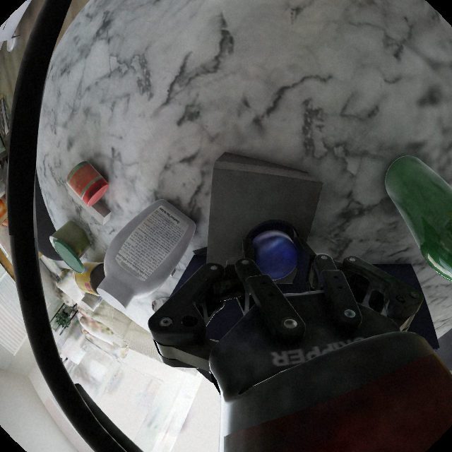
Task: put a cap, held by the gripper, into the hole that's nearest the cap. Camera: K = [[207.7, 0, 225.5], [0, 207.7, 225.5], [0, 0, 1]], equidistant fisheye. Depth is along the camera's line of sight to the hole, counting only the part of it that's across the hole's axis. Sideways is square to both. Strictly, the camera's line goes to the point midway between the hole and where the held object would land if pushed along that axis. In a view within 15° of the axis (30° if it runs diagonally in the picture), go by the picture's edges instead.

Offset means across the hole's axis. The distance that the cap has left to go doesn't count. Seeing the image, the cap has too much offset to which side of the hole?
The left
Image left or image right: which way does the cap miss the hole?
Image left
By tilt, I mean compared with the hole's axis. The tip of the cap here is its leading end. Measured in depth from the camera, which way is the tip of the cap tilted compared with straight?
Away from the camera
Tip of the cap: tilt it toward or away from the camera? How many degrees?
Toward, 5°
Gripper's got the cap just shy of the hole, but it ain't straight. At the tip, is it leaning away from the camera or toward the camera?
Away
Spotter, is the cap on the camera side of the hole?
No
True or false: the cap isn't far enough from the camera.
False
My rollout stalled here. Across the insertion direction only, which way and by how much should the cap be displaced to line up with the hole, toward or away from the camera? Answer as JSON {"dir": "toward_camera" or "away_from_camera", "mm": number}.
{"dir": "toward_camera", "mm": 3.1}
